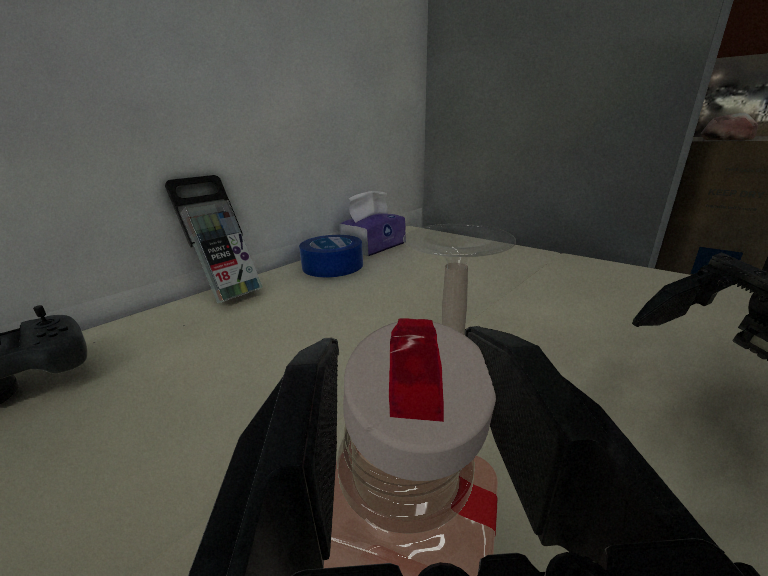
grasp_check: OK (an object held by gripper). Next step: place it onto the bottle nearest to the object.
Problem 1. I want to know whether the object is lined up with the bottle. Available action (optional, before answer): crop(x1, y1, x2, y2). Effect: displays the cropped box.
crop(280, 280, 560, 560)
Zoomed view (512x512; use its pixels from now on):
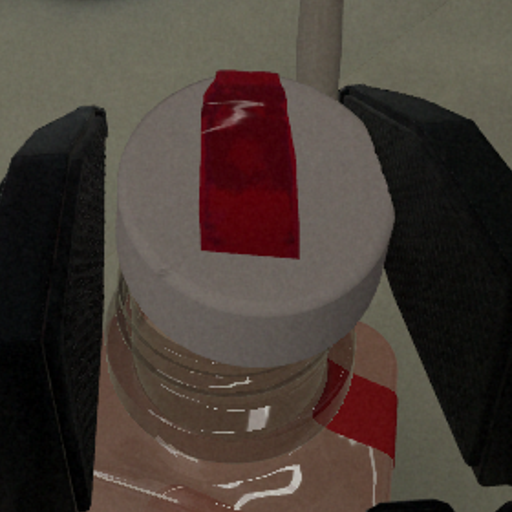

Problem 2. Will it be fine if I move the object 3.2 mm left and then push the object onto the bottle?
No. Tilt the object's back end 3° left and 19° away from the camera, pivoting on its leading end. Then make that move, and slide it straight on.

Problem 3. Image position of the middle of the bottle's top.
(228, 264)

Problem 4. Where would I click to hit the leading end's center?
(249, 225)

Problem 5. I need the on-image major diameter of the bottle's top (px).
226 px

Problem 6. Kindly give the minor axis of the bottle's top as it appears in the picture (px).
170 px

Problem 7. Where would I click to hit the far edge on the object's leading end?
(249, 119)

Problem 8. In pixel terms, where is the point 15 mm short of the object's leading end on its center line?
(255, 169)

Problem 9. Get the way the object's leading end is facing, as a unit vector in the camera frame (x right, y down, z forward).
[0.01, 0.73, 0.68]

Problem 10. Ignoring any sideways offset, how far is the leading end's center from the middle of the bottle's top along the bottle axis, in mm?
8.4 mm

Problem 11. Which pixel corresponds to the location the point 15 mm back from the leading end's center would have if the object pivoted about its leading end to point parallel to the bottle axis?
(249, 143)

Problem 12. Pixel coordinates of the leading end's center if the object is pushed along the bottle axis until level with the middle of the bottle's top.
(249, 267)

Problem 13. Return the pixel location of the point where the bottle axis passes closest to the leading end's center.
(227, 222)
